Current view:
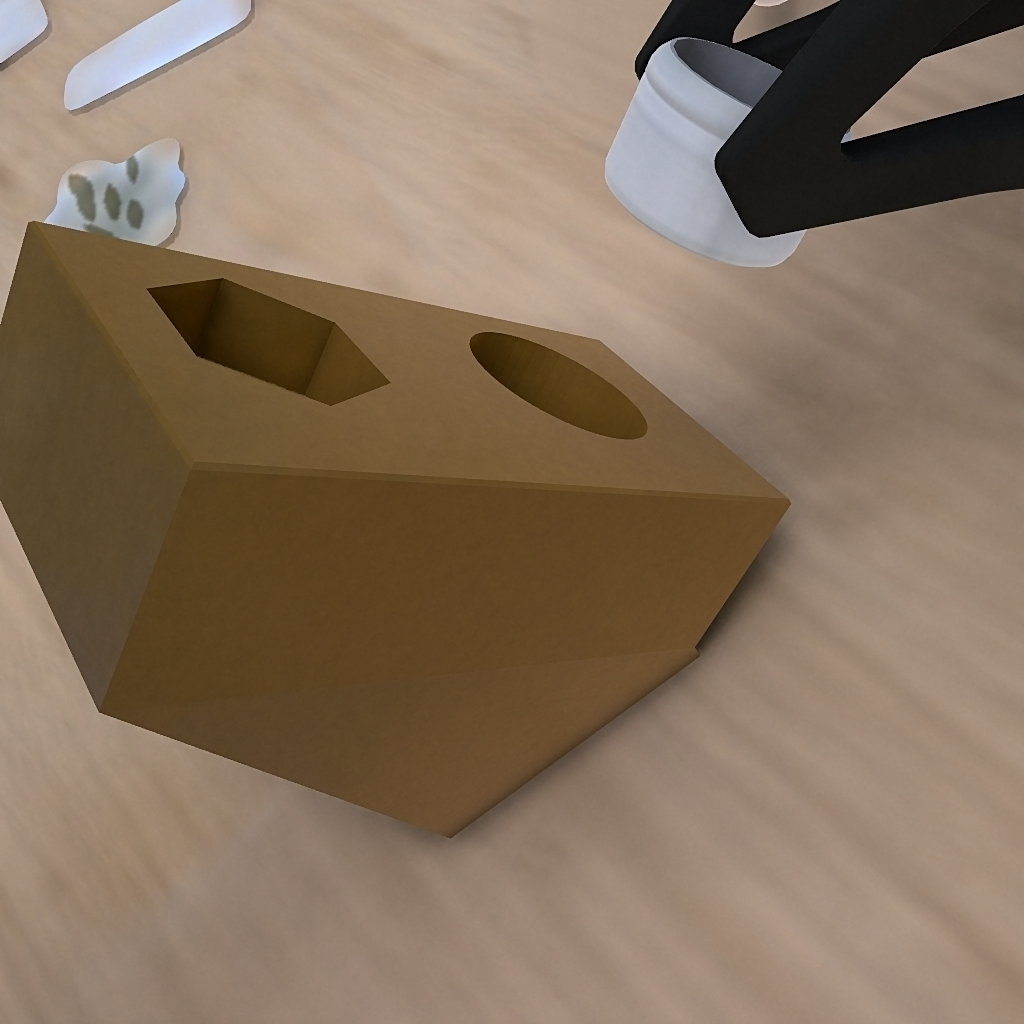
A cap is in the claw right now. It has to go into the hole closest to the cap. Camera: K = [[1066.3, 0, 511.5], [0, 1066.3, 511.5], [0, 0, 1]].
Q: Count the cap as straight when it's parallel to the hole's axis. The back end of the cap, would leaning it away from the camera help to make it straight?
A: Yes

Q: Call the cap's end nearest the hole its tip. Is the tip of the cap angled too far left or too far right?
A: Too far right

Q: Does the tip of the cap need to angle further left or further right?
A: Further left

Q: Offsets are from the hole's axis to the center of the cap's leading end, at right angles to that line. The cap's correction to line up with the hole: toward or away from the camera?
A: Away

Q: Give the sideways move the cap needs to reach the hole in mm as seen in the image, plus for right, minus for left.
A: -6.4 mm

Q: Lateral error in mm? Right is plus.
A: 6.4 mm

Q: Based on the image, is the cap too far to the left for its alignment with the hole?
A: No
